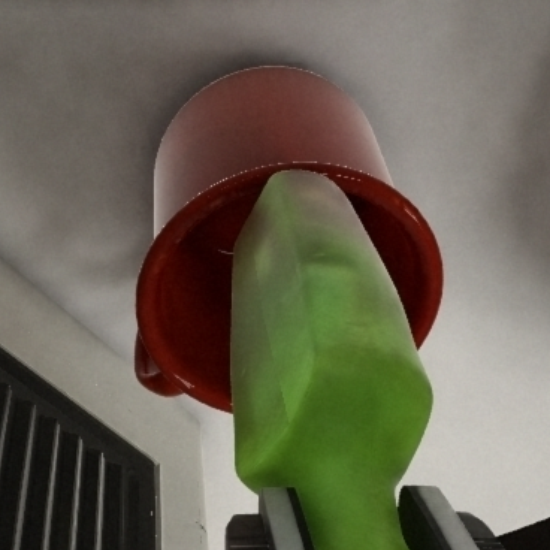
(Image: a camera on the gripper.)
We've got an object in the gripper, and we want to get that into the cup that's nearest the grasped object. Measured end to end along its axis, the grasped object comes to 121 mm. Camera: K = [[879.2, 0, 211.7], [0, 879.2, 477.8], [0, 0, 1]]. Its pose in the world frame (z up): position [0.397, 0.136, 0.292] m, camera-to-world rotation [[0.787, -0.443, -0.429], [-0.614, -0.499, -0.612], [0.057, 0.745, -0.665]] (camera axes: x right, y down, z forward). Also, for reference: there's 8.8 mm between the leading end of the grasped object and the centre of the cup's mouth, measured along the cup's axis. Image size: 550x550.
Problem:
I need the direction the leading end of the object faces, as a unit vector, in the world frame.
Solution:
[0.00, -0.02, -1.00]

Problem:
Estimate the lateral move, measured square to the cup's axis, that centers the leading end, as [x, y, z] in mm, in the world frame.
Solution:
[-18.7, -29.5, 0.0]

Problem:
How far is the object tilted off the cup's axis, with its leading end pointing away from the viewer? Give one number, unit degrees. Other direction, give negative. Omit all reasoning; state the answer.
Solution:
1.0

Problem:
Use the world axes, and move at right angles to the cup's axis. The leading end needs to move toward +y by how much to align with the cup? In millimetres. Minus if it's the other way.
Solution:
-29

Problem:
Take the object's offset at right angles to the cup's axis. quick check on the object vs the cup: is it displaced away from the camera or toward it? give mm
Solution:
toward the camera, 35 mm

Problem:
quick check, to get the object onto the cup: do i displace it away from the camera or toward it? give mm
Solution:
away from the camera, 35 mm

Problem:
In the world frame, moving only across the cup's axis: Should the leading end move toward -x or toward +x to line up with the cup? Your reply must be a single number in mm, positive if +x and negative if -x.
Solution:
-19

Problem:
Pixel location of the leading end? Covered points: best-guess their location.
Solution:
[289, 225]

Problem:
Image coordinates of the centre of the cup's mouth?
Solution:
[289, 311]

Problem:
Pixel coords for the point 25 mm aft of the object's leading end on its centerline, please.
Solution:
[300, 281]

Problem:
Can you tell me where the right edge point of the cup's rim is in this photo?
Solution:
[430, 280]

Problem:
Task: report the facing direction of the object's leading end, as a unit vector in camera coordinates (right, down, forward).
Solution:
[-0.05, -0.73, 0.68]

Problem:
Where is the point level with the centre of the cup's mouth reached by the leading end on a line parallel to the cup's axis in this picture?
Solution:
[285, 207]

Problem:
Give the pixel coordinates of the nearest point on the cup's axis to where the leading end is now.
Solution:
[293, 330]
